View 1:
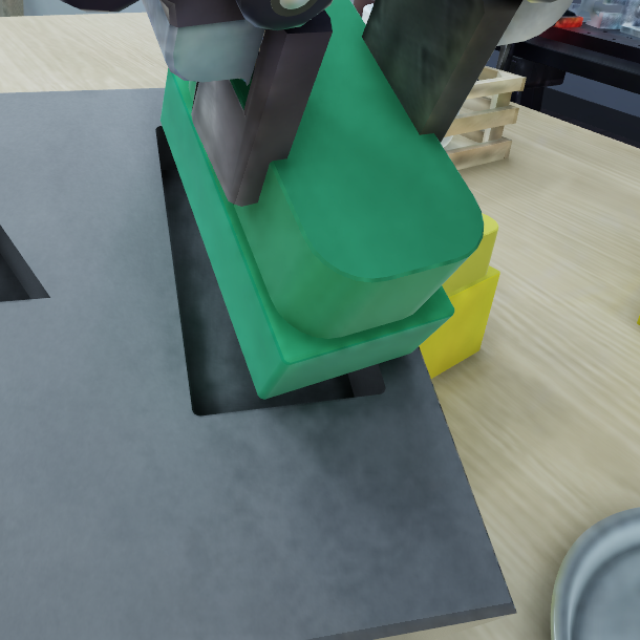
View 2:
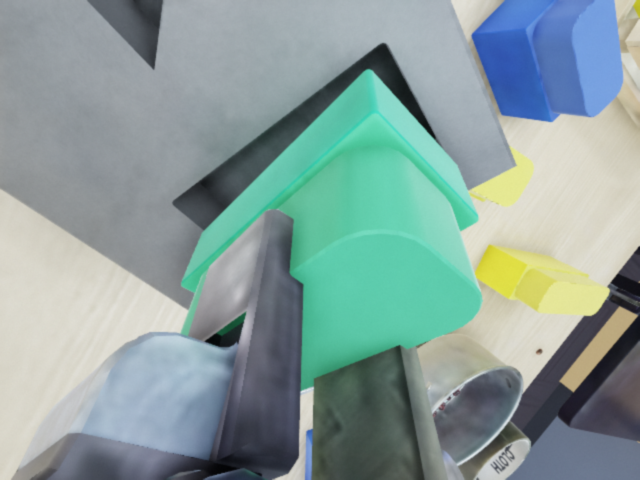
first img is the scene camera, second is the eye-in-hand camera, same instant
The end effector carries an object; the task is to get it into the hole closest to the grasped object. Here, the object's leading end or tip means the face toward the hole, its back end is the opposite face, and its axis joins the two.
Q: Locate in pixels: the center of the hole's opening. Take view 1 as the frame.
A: [256, 241]

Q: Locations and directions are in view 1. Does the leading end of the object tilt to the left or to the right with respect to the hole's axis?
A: left

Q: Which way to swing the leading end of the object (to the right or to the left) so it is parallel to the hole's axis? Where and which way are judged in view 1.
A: right

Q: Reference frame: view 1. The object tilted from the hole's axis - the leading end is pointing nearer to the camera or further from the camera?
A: further

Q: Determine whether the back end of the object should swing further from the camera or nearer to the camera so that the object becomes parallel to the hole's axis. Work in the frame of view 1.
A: further

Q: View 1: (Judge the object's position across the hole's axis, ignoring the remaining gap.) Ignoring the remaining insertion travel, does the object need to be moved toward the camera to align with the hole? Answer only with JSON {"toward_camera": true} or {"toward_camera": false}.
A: {"toward_camera": true}

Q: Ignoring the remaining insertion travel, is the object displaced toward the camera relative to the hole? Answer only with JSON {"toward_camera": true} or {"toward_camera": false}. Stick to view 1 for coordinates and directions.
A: {"toward_camera": false}

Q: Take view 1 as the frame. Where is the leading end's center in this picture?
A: [275, 224]

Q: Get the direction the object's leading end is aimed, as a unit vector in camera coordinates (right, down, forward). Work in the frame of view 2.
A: [0.05, -0.70, 0.71]

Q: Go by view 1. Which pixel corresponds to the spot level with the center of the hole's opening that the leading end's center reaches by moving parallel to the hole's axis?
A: [271, 238]

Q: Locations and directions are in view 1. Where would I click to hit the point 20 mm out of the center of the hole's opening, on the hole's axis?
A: [272, 182]

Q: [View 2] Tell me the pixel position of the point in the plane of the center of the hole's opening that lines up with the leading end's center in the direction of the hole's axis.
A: [316, 193]

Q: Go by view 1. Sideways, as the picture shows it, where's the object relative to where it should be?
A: Too far right

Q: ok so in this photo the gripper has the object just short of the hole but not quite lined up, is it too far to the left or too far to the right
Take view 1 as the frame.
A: too far to the right

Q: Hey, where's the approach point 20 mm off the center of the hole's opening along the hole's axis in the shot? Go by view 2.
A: [303, 234]

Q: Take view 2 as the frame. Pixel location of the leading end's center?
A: [315, 204]

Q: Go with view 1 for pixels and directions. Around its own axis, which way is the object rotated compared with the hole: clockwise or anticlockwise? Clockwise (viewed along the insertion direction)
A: anticlockwise

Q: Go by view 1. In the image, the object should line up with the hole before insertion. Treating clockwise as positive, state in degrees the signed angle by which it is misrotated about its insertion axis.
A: -10°

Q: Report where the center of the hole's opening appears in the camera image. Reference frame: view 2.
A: [306, 186]

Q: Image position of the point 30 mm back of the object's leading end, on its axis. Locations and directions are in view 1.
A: [316, 134]

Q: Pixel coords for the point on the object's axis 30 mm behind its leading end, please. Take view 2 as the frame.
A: [307, 301]
